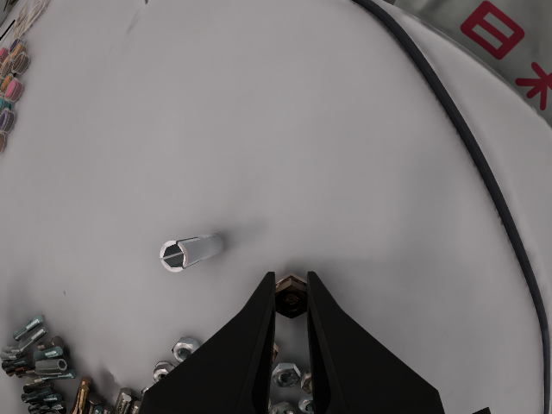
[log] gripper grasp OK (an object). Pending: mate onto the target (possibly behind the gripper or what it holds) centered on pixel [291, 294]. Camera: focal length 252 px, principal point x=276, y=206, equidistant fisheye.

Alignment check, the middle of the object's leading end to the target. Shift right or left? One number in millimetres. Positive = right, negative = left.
0.0
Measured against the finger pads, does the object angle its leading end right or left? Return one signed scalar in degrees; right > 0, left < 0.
0.0
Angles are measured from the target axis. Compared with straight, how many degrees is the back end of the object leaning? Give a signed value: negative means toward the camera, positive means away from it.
+7.1°
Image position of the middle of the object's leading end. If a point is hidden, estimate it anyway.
x=291, y=296
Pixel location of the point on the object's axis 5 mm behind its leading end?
x=291, y=300
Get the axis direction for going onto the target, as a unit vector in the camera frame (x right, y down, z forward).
[0.05, 0.04, 1.00]
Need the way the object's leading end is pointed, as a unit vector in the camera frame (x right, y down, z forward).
[0.05, -0.08, 1.00]
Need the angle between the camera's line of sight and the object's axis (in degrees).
24.9
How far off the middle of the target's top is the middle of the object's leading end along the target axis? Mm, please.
1.3 mm
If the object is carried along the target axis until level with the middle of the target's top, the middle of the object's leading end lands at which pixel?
x=291, y=295
